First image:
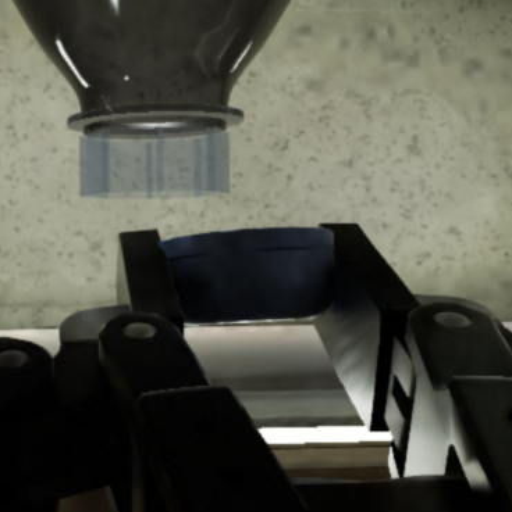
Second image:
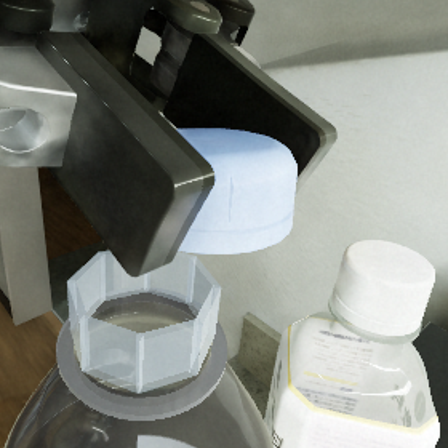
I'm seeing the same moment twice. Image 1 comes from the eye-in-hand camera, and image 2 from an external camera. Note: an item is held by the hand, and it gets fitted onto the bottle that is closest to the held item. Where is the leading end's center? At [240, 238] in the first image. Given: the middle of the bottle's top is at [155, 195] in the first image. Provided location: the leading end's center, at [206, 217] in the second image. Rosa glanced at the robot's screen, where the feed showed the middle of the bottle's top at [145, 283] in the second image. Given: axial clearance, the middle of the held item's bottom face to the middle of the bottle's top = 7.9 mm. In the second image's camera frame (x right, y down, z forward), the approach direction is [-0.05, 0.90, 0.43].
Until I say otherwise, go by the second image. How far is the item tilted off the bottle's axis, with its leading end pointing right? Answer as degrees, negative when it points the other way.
2

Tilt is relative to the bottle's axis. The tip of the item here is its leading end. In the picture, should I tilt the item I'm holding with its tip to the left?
Yes

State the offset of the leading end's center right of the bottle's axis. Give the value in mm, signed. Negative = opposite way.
10

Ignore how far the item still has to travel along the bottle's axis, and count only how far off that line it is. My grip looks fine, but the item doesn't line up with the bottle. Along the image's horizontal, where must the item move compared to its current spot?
To the left of it.

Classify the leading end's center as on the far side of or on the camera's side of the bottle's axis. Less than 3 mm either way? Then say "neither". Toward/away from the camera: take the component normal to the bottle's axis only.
Far side

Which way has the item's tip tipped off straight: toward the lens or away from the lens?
Toward the lens, by 6°.

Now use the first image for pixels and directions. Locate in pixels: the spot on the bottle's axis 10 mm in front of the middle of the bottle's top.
[155, 250]

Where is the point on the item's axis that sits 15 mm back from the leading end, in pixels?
[247, 320]

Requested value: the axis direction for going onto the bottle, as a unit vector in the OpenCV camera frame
[-0.01, -1.00, 0.00]

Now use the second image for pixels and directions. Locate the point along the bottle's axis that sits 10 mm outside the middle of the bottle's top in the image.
[146, 234]

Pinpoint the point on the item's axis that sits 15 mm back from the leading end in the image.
[209, 140]

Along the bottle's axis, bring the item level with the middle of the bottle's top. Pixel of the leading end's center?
[203, 252]

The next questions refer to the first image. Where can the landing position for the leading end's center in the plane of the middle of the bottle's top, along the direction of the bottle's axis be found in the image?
[240, 195]
